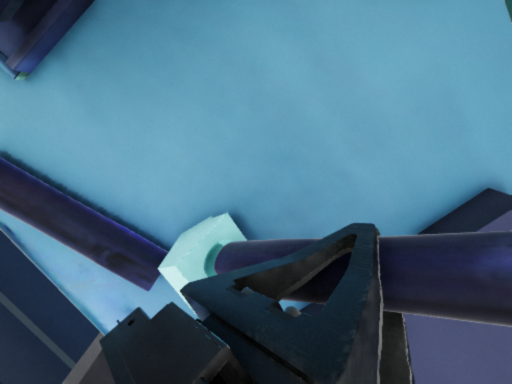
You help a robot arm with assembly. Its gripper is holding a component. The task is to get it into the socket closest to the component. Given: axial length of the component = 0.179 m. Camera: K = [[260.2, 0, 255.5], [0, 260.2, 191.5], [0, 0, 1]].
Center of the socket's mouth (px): (227, 267)
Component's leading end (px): (232, 266)
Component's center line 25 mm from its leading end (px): (259, 267)
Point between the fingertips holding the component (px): (375, 259)
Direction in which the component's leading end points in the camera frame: [-0.75, 0.16, 0.64]
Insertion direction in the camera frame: [-0.68, 0.27, 0.68]
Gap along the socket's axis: 6 mm
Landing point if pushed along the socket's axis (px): (227, 267)
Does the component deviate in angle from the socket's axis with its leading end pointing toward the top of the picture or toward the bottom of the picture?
Up
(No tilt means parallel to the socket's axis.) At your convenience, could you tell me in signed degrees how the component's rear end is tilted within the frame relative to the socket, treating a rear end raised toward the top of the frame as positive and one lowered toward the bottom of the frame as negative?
-6°
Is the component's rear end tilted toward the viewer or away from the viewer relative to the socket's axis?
Away
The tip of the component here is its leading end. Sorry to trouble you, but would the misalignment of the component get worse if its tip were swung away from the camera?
No
